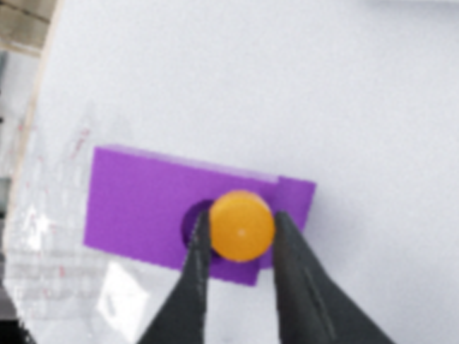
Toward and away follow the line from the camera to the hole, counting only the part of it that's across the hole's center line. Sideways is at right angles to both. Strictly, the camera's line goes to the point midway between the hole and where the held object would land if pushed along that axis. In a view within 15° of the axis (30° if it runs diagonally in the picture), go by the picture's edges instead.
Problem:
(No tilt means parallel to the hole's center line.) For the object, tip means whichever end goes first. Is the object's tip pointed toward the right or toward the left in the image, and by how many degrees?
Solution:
Toward the left, 10°
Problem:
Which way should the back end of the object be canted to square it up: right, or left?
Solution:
It should be canted left.
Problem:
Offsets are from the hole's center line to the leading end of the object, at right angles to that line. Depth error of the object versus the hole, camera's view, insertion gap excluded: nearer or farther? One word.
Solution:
nearer
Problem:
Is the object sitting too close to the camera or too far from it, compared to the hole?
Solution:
Too close
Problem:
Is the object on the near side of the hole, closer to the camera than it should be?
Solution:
Yes
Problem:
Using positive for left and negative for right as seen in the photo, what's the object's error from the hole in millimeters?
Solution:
-6 mm
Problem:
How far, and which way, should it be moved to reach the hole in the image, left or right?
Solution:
6 mm left
